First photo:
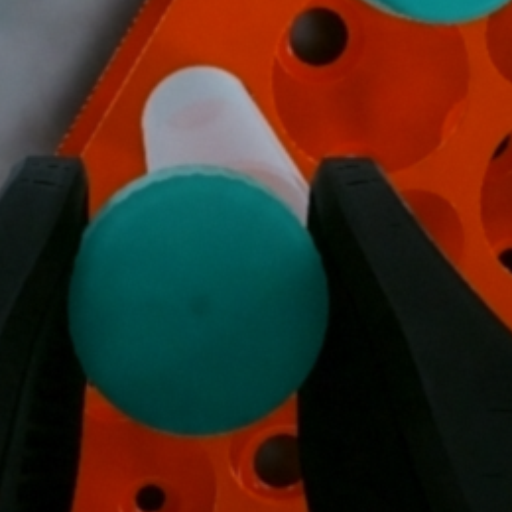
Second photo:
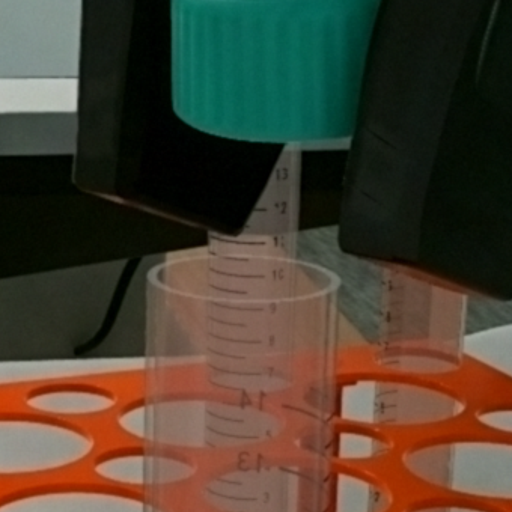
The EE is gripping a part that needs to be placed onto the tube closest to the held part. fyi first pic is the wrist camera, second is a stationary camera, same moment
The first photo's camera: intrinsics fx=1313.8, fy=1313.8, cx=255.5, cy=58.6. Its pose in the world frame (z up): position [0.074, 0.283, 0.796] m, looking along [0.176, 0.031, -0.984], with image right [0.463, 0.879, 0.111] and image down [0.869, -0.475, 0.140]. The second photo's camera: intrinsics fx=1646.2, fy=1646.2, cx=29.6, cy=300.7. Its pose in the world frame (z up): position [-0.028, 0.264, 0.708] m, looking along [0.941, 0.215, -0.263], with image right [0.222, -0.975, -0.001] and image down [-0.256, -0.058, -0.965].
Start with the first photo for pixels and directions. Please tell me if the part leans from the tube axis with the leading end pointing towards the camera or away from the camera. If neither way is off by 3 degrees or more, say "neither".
Away
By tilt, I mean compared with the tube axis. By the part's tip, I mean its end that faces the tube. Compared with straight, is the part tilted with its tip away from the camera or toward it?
It's tilted with its tip away from the camera.
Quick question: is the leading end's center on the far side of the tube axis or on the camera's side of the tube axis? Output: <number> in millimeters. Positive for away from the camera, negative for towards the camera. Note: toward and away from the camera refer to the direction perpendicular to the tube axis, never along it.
-2.4
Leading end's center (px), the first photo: x=195, y=289
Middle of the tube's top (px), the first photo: x=243, y=244
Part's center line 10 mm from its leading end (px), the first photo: x=199, y=305
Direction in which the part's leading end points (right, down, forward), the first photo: [-0.08, 0.05, 1.00]
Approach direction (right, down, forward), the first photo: [-0.11, -0.14, 0.98]
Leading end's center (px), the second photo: x=302, y=98
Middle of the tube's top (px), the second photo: x=243, y=277
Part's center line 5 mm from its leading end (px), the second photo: x=300, y=39
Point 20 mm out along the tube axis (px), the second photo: x=251, y=47
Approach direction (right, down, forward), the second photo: [0.00, 0.96, 0.26]
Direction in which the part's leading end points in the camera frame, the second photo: [0.10, 0.90, 0.42]
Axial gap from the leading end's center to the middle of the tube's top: 16.3 mm
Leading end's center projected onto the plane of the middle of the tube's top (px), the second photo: x=293, y=290
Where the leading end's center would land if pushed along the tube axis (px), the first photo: x=184, y=236
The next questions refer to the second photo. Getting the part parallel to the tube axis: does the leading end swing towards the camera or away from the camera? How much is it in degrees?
Towards, 11 degrees
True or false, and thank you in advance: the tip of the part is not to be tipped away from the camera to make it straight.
True
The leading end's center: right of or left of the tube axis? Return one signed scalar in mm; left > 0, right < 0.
-4.4
